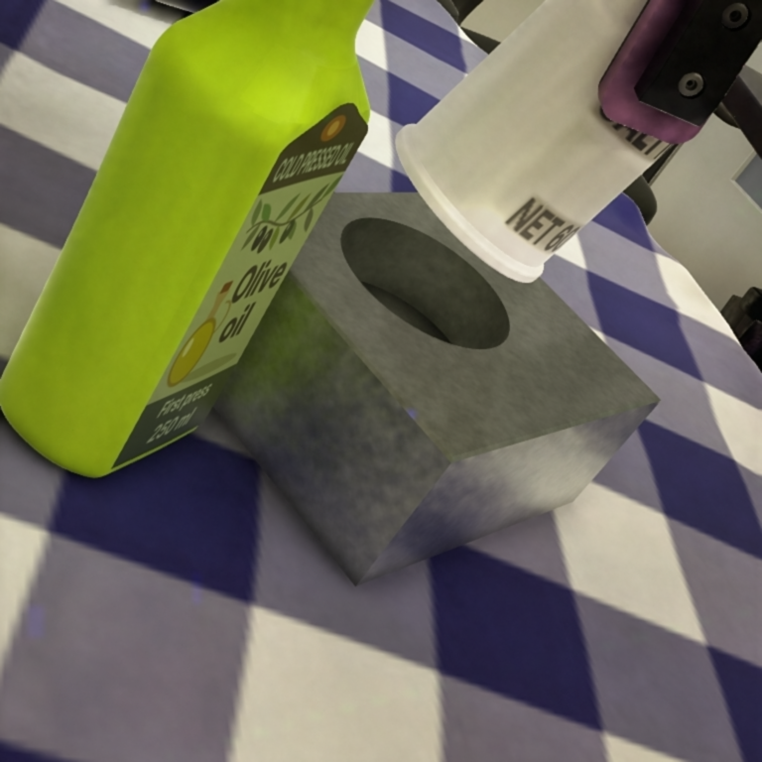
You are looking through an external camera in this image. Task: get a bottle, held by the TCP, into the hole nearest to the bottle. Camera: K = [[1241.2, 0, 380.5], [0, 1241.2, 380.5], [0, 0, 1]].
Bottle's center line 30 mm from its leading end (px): (567, 112)
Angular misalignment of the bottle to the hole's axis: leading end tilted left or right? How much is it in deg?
Left, 12°
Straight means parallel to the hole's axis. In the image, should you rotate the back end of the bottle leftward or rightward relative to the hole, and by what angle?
Leftward, 12°
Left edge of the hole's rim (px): (345, 225)
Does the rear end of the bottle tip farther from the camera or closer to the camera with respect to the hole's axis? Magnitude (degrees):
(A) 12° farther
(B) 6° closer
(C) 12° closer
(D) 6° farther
D
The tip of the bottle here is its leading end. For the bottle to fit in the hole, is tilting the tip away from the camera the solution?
Yes
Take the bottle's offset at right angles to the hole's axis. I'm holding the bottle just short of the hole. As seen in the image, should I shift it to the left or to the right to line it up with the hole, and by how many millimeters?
To the right, 2 mm
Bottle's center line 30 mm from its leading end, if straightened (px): (542, 94)
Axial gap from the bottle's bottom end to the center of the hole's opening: 21 mm
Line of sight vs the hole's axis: 64°
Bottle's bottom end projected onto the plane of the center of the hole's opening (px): (418, 277)
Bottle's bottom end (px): (466, 206)
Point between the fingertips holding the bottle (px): (609, 84)
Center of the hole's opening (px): (426, 281)
